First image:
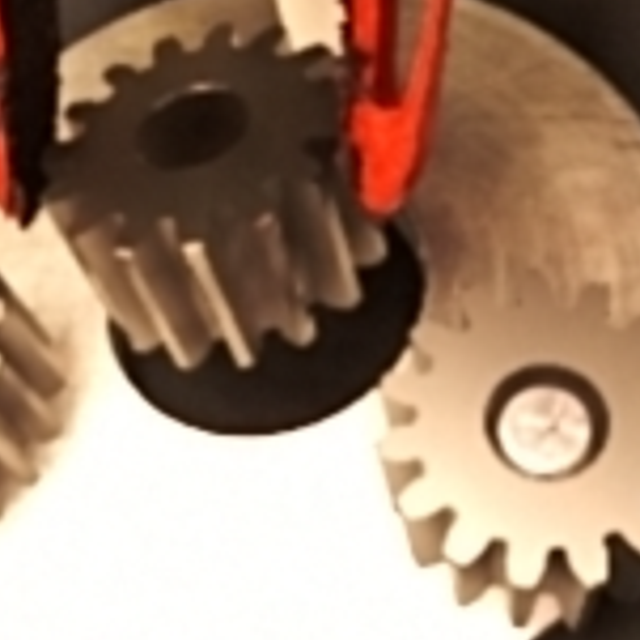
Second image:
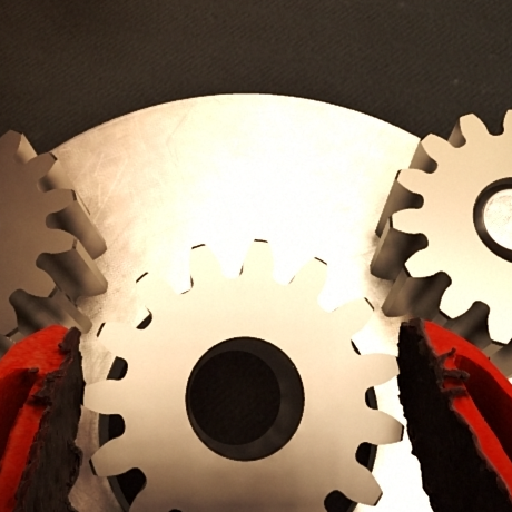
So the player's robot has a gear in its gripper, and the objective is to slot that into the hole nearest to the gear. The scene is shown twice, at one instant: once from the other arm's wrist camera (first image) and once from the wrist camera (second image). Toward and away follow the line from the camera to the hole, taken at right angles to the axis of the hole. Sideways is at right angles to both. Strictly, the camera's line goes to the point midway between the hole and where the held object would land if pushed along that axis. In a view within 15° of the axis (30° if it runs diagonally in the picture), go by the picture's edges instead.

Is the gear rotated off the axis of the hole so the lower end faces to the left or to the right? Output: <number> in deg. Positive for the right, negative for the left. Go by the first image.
0

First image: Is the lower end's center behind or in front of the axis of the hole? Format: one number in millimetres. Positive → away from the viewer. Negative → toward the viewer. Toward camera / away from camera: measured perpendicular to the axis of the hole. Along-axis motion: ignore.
-1

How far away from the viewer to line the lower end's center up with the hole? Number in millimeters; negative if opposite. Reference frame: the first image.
1

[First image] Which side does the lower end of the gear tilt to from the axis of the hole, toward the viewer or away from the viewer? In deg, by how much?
10 degrees toward

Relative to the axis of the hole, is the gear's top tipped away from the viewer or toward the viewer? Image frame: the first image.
Away
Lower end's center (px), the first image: (241, 249)
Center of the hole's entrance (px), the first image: (262, 289)
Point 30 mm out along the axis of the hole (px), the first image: (221, 183)
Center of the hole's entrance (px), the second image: (237, 414)
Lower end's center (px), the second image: (235, 396)
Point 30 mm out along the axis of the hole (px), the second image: (229, 388)
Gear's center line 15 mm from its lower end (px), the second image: (240, 397)
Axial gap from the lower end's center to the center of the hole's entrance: 14 mm
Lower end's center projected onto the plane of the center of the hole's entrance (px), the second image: (238, 408)
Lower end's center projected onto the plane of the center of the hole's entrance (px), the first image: (259, 295)

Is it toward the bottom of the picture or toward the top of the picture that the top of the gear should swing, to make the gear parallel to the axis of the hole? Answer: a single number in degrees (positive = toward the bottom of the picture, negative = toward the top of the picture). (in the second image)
-8

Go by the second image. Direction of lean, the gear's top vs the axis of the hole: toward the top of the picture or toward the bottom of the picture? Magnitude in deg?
8 degrees down
